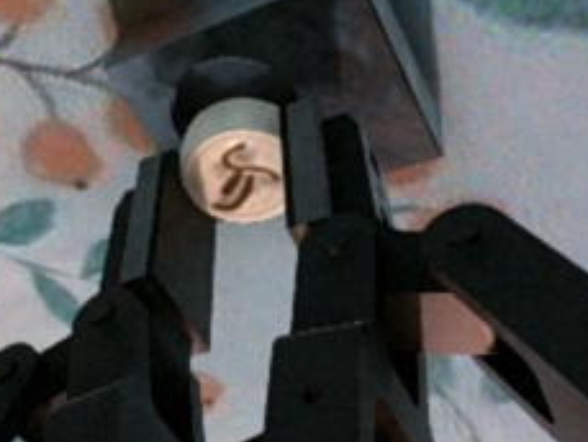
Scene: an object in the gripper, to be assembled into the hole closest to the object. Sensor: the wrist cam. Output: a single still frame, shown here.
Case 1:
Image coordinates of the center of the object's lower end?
[243, 146]

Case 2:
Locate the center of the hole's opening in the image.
[235, 115]

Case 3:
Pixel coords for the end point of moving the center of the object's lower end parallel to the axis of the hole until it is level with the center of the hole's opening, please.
[245, 134]

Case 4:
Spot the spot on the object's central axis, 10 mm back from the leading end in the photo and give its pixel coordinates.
[242, 176]

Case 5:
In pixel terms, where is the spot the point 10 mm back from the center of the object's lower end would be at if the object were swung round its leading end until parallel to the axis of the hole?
[236, 175]

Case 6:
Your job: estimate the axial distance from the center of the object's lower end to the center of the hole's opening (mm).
4 mm

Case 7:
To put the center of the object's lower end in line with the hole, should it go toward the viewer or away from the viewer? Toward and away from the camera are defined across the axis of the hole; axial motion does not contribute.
toward

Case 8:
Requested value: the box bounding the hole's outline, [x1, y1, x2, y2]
[169, 57, 302, 169]

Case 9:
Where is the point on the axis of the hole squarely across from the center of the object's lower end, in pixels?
[232, 126]

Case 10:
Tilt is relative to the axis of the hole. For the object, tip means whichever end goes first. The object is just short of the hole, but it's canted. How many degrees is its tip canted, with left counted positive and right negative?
+7.9°

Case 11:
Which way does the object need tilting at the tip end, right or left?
Right
